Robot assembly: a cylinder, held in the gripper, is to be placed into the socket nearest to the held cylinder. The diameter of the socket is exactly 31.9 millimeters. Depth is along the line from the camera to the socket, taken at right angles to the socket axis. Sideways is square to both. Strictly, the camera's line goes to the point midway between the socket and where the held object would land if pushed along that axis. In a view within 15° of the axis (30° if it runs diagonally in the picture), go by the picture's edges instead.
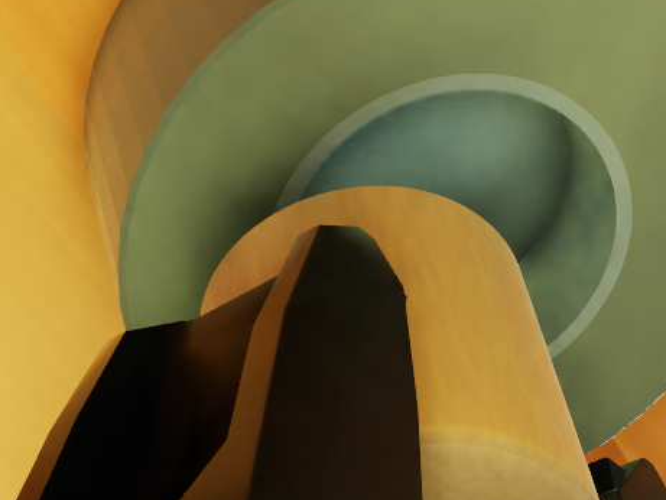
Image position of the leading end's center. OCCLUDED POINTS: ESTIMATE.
(362, 318)

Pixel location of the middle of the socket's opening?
(450, 247)

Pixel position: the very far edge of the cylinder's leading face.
(423, 424)

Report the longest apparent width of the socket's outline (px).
350 px

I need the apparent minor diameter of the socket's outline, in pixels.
286 px

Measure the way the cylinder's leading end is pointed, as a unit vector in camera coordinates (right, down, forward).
[-0.08, -0.53, 0.84]

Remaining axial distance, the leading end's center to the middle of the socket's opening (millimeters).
7.5 mm

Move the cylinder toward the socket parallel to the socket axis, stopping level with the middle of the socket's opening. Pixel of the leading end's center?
(341, 273)

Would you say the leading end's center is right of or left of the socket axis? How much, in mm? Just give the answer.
left, 9.9 mm

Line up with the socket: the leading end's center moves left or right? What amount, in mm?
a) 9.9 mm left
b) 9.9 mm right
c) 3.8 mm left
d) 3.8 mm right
b

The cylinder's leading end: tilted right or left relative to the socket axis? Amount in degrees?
right, 9°

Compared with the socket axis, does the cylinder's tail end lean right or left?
left

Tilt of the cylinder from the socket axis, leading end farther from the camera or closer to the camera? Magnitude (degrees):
closer, 3°
